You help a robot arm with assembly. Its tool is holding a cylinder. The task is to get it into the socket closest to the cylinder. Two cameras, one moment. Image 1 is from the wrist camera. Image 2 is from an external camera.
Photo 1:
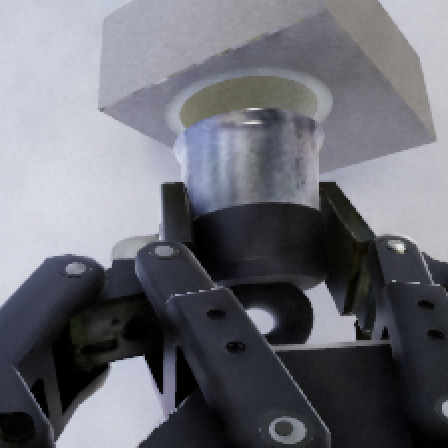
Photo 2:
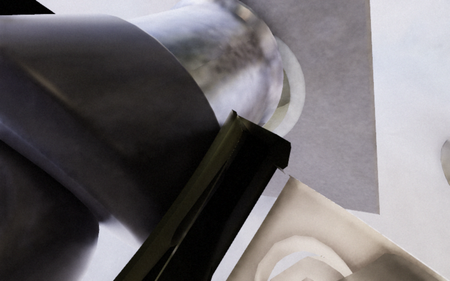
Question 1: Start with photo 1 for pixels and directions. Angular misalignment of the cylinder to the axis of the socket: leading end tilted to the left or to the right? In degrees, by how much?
0 degrees
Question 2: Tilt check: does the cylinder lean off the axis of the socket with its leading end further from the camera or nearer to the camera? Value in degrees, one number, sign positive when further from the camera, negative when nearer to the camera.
0
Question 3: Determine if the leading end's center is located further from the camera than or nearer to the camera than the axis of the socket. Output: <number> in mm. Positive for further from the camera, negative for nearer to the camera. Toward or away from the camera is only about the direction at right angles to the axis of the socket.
-12.8
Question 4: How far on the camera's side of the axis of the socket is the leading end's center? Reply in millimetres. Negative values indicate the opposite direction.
12.8
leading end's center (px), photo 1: (248, 144)
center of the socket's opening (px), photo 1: (248, 112)
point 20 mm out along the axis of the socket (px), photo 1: (252, 170)
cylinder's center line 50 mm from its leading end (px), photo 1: (258, 320)
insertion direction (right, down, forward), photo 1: [-0.01, -0.96, 0.29]
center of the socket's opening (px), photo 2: (234, 96)
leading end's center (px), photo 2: (209, 81)
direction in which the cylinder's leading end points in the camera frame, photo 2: [0.50, -0.56, 0.66]
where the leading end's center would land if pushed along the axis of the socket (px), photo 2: (237, 63)
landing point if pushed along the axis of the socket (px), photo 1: (245, 91)
